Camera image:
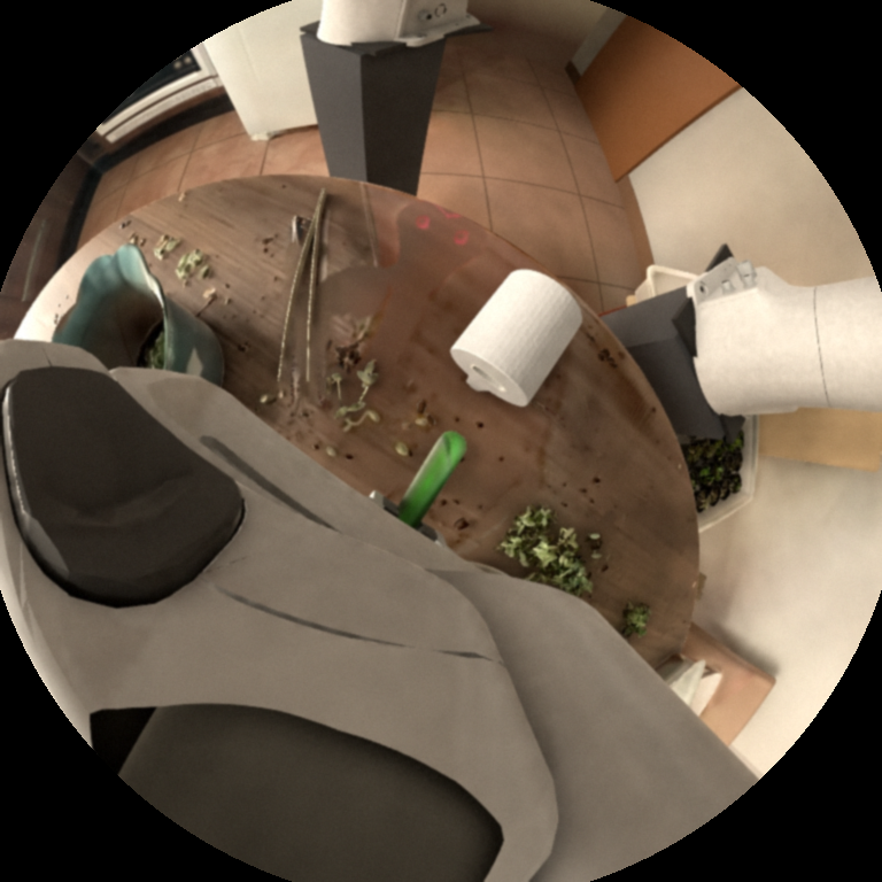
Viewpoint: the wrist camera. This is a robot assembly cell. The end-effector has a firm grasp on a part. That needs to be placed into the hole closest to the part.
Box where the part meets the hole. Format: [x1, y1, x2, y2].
[360, 350, 570, 560]
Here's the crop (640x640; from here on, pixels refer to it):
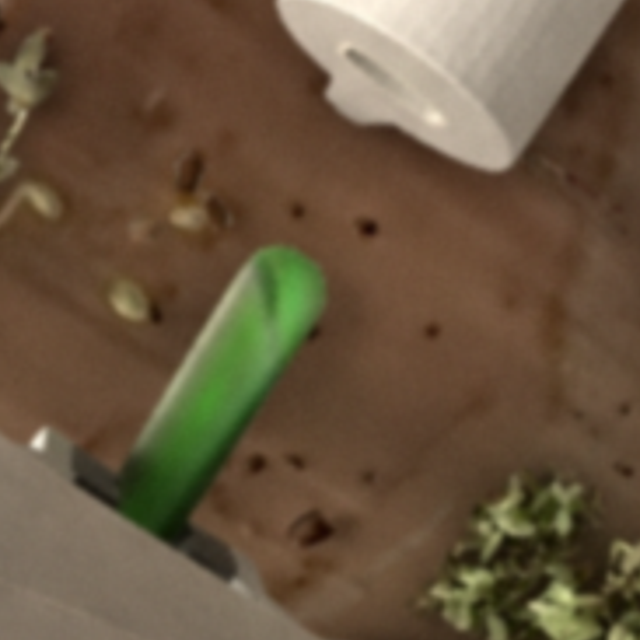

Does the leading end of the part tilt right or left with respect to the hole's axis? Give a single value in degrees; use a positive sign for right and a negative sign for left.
-3

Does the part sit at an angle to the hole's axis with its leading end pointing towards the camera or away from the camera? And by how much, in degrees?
away, 9°

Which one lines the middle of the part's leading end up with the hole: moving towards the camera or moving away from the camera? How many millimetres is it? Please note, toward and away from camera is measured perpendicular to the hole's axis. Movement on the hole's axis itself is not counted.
Hard to tell from this view: probably between 5.0 mm towards and 6.0 mm away. I'd look again from closer, or from another side.

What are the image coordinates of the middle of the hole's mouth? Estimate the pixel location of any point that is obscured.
[392, 85]

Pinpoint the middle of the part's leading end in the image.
[303, 257]

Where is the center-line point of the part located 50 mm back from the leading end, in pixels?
[141, 504]

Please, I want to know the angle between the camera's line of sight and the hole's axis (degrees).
76°

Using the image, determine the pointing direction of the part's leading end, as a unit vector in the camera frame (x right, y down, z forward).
[0.54, -0.83, 0.15]

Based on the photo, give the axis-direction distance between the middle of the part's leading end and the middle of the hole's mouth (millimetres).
33.9 mm

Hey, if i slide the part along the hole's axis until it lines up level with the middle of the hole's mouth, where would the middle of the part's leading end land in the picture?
[416, 100]

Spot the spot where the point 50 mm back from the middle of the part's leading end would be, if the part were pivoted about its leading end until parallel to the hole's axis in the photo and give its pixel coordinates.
[132, 489]

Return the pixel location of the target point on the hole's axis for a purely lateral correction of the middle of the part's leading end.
[279, 240]
